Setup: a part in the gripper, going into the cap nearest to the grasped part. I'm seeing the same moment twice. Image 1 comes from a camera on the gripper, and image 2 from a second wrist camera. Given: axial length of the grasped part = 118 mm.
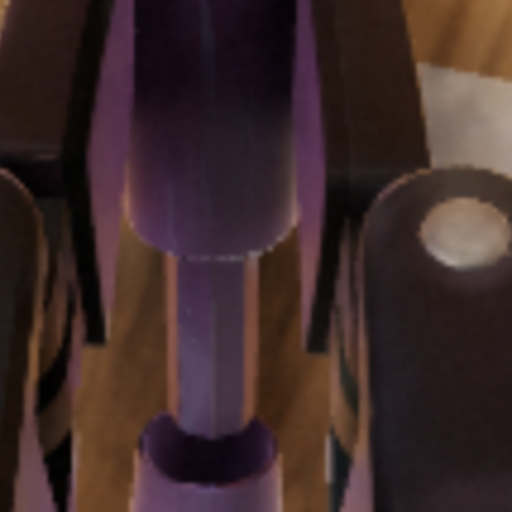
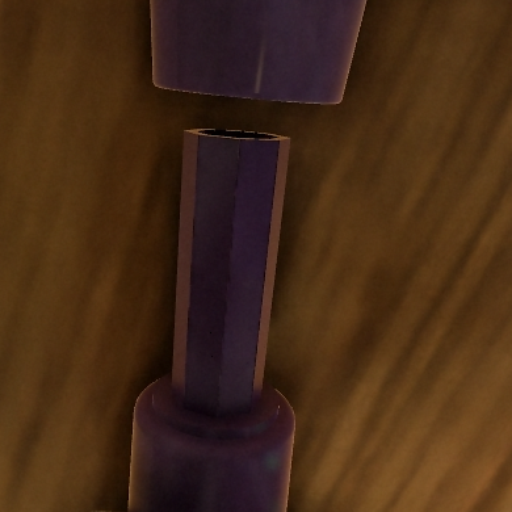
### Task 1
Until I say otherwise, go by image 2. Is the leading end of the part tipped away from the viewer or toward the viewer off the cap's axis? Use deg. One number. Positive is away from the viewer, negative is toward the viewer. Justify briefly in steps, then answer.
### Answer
Leading end at [237, 134]
30 mm back along its center line: [212, 434]
If it were straight, that would be at [207, 431]
The difference has a component of 2.7 px toward the viewer
At about 5.53 px/mm, that's 2.7 / 5.53 = 0.5 mm
Its back end leans asin(0.5 / 30) = 1° that way, so its leading end points away from the viewer
=> 1
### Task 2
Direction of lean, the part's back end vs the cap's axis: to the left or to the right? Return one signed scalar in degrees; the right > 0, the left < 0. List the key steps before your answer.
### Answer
Leading end at [237, 134]
30 mm back along its center line: [212, 434]
If it were straight, that would be at [207, 431]
The difference has a component of 5.7 px to the right
At about 9.57 px/mm, that's 5.7 / 9.57 = 0.6 mm
Its back end leans asin(0.6 / 30) = 1° that way, so its leading end points to the left
=> 1
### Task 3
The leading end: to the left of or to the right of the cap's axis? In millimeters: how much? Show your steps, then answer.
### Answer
Leading end at [237, 134], cap at [246, 94]
Gap along the axis ≈ 3.2 mm
Pushed straight in, it lands at [241, 93]
Its miss has a component of 5.3 px to the left
Scale that way ≈ 12.38 px/mm
Offset = 5.3 / 12.38 = 0.4 mm
=> 0.4 mm left
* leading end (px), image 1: [212, 410]
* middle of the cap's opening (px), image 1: [208, 443]
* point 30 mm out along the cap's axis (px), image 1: [213, 220]
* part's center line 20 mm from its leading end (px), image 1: [212, 266]
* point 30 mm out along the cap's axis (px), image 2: [213, 416]
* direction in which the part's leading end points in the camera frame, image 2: [0.07, -0.93, -0.37]
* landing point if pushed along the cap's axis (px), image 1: [211, 431]
